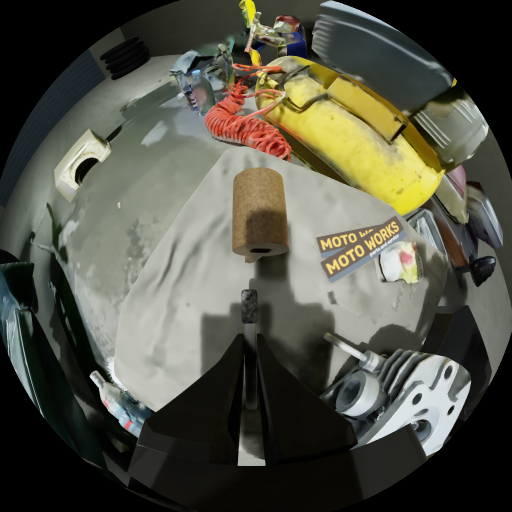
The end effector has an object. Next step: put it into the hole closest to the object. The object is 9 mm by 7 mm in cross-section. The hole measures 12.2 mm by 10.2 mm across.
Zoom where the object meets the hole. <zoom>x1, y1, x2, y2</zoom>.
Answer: <zoom>150, 220, 290, 360</zoom>
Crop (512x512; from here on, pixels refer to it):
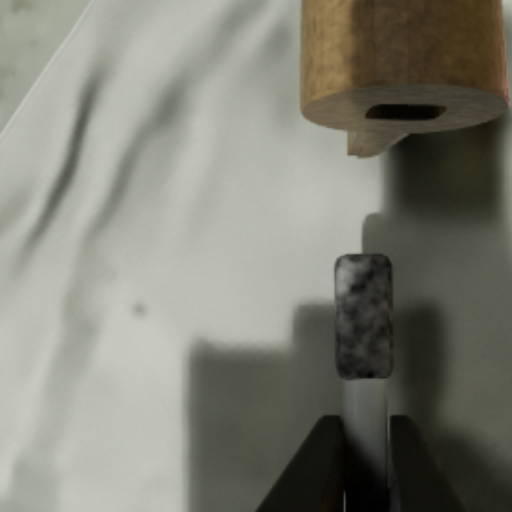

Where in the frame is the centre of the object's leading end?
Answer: (362, 253)

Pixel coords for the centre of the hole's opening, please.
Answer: (405, 112)

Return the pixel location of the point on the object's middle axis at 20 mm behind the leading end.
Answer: (364, 378)

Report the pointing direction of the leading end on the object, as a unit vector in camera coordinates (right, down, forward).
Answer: [-0.02, -0.98, 0.20]

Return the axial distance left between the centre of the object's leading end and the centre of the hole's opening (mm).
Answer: 21.8

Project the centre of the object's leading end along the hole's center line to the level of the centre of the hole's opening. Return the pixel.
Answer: (359, 119)

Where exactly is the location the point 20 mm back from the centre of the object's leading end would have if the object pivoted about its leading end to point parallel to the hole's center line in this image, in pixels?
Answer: (365, 378)

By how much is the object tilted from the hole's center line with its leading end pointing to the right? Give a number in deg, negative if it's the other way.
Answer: 1

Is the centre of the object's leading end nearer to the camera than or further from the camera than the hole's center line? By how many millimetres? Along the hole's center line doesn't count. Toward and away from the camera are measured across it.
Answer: 4.2 mm further

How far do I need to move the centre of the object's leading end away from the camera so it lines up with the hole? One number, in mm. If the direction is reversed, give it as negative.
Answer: -4.2

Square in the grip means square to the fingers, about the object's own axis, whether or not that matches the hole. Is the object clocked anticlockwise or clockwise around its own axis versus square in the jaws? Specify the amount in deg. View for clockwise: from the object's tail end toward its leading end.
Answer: 6 degrees clockwise

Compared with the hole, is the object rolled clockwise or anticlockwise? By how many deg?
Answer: 4 degrees anticlockwise

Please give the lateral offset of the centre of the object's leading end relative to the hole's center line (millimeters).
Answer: 8.4
